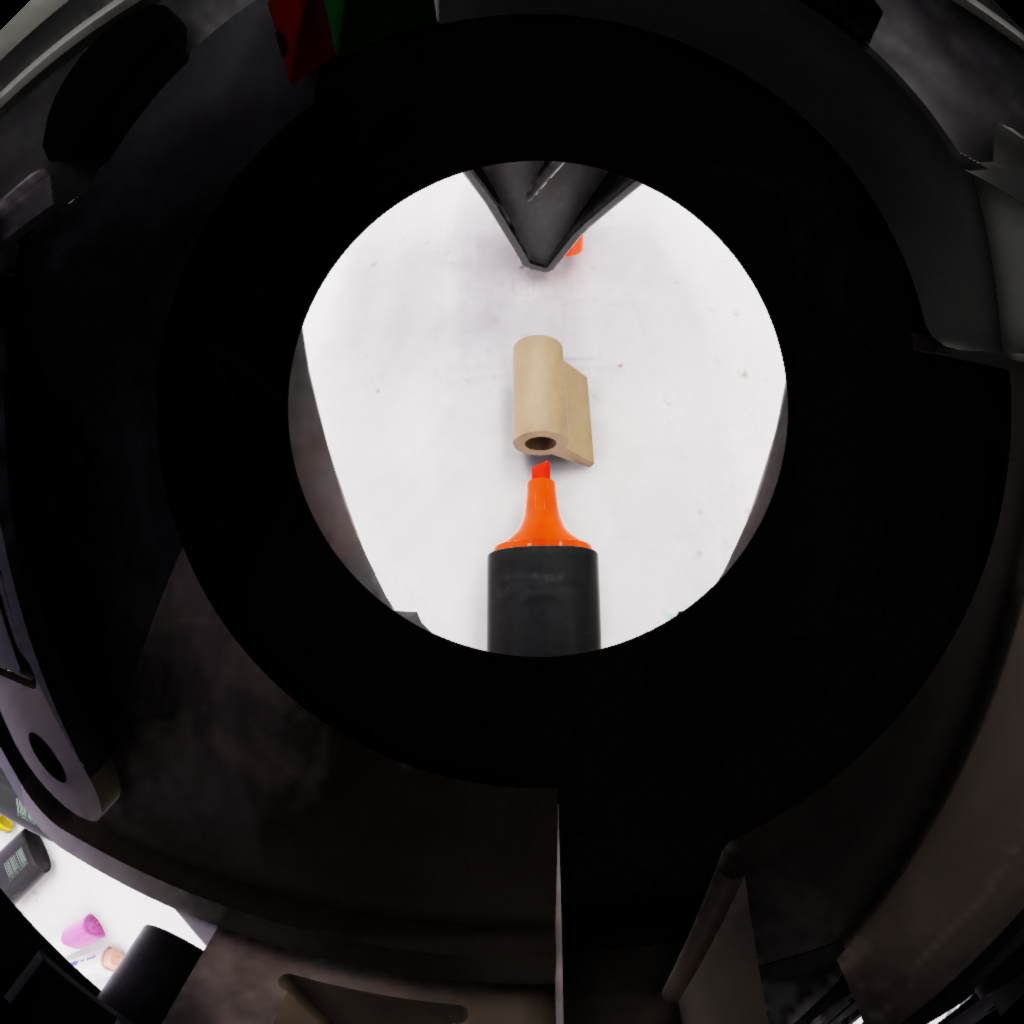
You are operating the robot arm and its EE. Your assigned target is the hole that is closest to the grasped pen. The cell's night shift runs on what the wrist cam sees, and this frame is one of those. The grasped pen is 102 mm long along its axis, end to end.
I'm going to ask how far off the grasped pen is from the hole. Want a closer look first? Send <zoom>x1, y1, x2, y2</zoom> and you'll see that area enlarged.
<zoom>420, 370, 630, 580</zoom>
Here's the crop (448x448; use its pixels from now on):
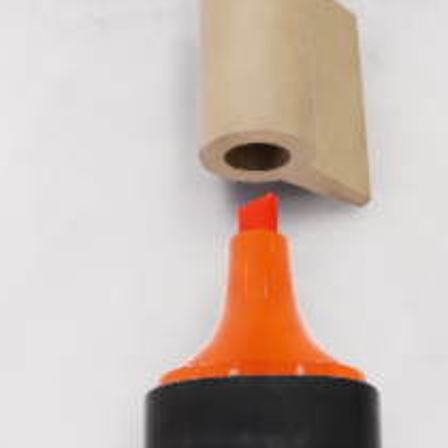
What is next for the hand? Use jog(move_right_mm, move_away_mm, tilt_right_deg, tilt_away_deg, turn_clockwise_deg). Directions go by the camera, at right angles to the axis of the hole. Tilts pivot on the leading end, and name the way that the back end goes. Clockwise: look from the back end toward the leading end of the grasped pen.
jog(0.0, 6.4, 0, 6, 0)
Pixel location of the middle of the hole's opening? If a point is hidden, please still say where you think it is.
(257, 157)
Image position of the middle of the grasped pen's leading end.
(258, 197)
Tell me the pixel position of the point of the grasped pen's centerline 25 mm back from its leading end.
(263, 378)
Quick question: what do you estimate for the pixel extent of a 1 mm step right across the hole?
7.2
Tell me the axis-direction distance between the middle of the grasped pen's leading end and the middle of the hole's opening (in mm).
9.0 mm
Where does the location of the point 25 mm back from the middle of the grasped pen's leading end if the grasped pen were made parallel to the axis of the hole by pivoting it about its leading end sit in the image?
(263, 385)
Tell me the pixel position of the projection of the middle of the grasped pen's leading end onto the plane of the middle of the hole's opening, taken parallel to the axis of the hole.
(257, 136)
